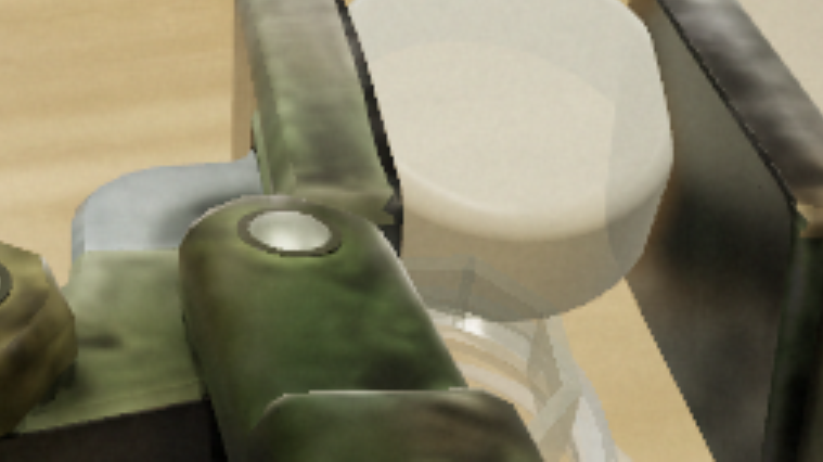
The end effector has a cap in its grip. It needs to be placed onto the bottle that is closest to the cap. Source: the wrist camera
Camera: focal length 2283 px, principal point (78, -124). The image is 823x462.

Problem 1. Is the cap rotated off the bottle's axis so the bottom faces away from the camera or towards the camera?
Away
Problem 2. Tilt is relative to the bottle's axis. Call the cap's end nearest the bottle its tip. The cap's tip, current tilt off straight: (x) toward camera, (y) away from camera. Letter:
y
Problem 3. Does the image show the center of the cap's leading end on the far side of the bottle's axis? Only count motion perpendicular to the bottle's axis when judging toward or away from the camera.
Yes
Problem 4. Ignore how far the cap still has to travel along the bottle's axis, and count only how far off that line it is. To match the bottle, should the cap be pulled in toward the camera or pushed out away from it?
Pulled in
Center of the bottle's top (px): (447, 353)
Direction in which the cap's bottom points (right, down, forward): [-0.02, 0.70, 0.72]
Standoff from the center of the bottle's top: 13.9 mm
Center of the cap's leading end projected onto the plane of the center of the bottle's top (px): (456, 295)
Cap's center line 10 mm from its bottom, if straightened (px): (499, 78)
